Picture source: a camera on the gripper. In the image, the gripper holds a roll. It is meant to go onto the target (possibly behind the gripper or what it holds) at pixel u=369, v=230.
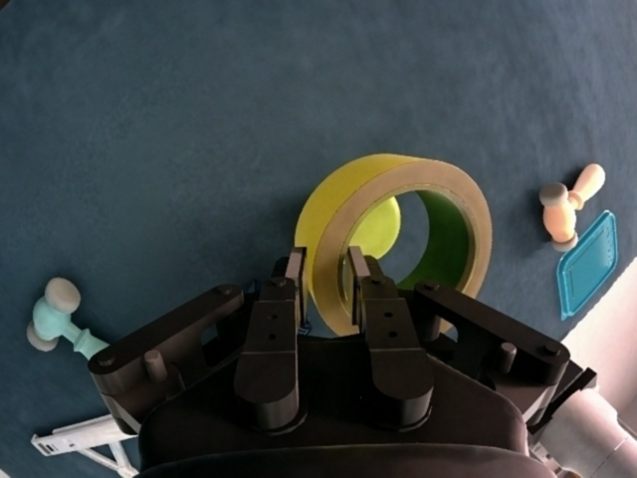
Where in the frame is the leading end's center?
(377, 236)

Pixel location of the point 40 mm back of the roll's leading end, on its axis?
(407, 259)

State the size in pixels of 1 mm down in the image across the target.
1.5

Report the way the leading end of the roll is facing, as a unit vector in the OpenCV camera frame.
[-0.22, -0.29, 0.93]

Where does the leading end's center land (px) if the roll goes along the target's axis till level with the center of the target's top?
(375, 235)

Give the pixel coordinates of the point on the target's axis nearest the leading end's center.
(371, 232)

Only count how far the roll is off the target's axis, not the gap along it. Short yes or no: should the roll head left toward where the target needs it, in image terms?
Yes

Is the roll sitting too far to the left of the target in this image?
No

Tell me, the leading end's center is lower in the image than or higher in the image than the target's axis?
Lower

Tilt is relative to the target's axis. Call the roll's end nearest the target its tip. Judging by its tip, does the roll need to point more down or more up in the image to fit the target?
down

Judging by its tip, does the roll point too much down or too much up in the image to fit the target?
up
